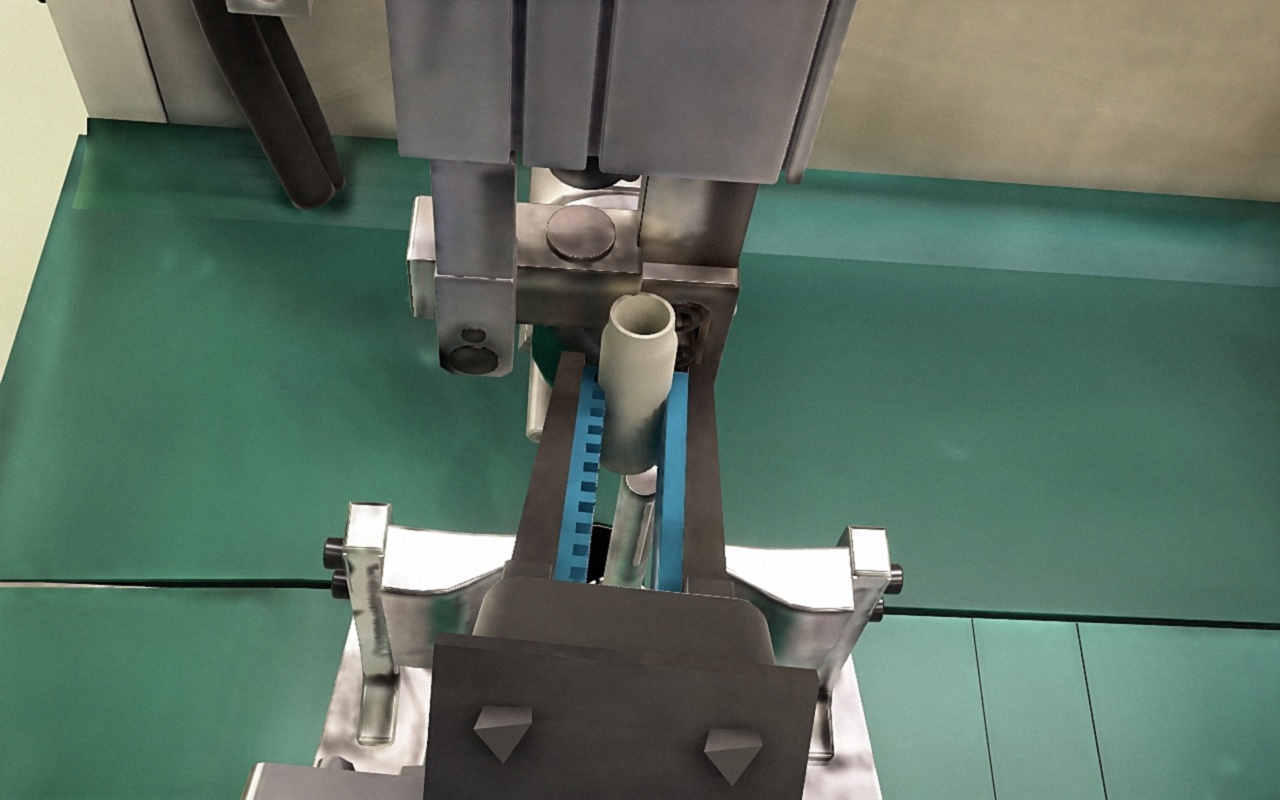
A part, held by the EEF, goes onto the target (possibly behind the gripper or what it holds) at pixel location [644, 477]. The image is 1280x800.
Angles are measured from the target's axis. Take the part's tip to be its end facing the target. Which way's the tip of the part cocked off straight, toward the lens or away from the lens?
Toward
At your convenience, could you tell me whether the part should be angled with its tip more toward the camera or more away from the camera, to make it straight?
Away
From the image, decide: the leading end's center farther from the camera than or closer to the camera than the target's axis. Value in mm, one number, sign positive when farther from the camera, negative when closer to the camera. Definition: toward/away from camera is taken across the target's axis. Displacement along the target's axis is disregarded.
1.3
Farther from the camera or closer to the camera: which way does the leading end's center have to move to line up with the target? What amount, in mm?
1.3 mm closer
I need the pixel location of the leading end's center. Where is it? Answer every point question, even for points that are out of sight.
(626, 449)
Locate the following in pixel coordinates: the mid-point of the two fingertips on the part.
(631, 405)
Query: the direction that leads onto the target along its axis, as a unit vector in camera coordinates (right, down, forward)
[-0.10, 0.52, 0.85]
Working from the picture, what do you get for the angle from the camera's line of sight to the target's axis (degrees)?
29
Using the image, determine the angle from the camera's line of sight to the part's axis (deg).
39
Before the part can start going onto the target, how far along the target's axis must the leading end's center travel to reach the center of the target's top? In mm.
5.6 mm
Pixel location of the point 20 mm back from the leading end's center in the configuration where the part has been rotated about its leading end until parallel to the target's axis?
(638, 382)
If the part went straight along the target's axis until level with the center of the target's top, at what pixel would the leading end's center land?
(623, 466)
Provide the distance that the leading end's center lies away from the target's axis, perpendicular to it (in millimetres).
3.9
